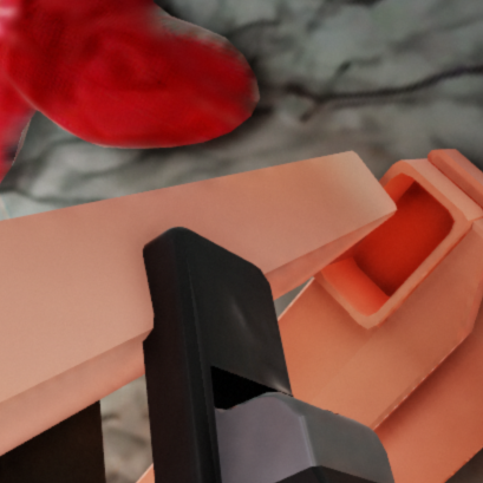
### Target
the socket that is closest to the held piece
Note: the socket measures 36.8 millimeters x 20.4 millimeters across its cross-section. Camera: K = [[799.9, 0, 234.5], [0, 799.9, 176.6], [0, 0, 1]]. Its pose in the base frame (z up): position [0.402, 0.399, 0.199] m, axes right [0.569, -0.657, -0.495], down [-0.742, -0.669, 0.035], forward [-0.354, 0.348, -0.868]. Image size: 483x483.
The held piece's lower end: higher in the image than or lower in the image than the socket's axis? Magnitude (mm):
higher, 10 mm
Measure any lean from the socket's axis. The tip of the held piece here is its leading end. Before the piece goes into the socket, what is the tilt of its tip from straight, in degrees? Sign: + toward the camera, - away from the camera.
-2°
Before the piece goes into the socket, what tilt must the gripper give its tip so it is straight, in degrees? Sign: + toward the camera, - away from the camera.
+2°
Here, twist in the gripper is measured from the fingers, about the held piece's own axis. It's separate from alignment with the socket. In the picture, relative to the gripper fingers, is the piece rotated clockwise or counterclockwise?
It's rotated counterclockwise.
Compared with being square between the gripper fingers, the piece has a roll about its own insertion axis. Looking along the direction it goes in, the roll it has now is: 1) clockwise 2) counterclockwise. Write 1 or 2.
2
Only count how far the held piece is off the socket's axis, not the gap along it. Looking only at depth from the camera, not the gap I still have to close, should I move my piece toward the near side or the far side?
Toward the near side.
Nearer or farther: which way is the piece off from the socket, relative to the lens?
Farther
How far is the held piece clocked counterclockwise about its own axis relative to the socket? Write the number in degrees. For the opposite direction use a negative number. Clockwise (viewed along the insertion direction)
-11
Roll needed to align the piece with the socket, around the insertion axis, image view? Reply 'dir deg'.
ccw 11
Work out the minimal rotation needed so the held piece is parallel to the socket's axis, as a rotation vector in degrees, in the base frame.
[-5, 0, 0]
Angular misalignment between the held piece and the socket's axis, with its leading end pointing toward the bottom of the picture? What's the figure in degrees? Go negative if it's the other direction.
-4
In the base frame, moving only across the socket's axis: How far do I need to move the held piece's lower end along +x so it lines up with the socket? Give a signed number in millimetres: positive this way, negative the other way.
5
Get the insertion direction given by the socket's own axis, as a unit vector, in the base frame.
[0.00, 0.00, -1.00]
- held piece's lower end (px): (323, 219)
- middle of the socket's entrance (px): (384, 245)
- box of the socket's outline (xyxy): [320, 173, 454, 315]
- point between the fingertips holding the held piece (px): (117, 315)
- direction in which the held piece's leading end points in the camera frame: [0.44, -0.09, 0.89]
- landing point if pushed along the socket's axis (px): (329, 218)
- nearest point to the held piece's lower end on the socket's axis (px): (379, 247)
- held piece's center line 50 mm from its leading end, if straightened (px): (228, 239)
